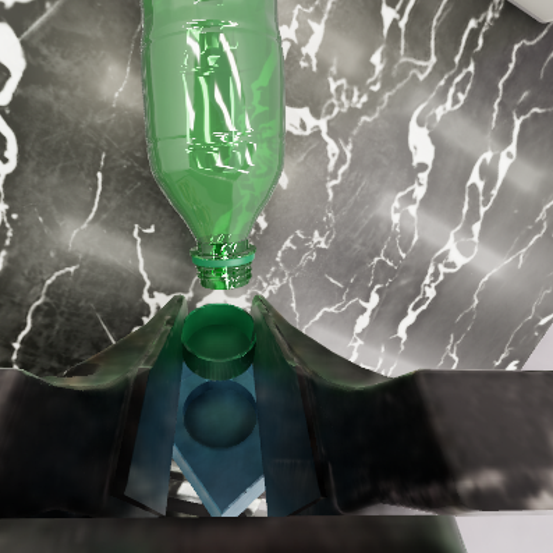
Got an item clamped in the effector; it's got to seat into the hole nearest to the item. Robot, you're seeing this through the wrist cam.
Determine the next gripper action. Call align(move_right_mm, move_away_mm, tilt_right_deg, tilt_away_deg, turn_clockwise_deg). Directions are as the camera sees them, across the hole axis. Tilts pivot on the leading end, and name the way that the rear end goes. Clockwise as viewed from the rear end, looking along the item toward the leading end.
align(0.5, -5.2, -1, 2, 0)
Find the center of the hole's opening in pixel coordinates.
[220, 411]
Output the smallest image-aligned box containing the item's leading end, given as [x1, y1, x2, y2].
[182, 324, 255, 382]
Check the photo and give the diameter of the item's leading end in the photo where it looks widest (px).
73 px
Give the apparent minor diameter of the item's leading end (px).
59 px
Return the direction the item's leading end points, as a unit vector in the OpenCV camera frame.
[-0.04, 0.78, 0.63]
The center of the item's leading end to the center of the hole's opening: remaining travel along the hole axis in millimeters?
35.0 mm
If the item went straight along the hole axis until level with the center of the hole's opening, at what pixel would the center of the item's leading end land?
[219, 400]
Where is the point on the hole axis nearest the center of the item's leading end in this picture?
[220, 361]
